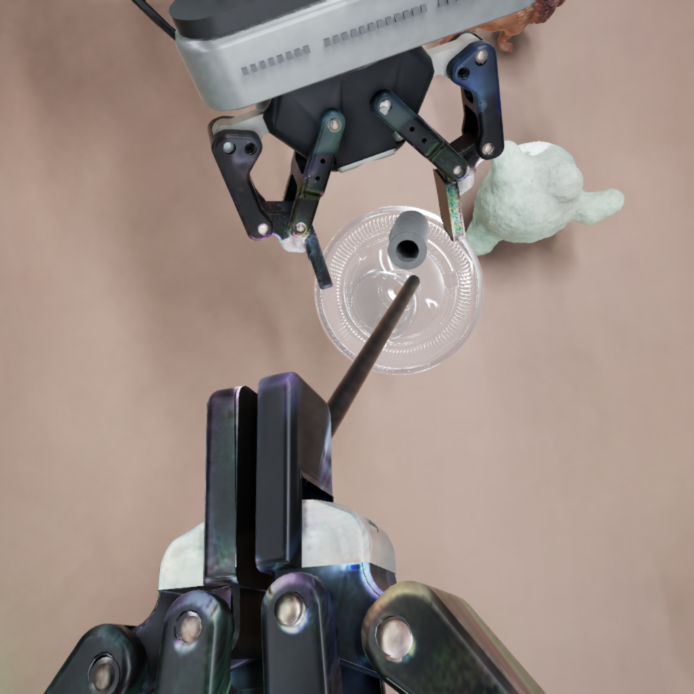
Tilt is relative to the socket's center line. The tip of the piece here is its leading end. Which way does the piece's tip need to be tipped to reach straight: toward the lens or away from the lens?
Toward the lens, by 4°.

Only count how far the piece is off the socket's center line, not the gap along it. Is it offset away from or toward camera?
Away

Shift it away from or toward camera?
Toward

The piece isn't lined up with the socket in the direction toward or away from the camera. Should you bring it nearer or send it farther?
Nearer

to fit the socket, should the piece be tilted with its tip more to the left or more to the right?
left

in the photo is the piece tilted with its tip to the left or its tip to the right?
right

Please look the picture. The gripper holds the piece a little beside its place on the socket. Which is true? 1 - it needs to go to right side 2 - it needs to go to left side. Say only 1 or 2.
2

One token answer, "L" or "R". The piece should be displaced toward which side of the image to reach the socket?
L

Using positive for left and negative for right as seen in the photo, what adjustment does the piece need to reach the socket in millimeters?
+4.9 mm
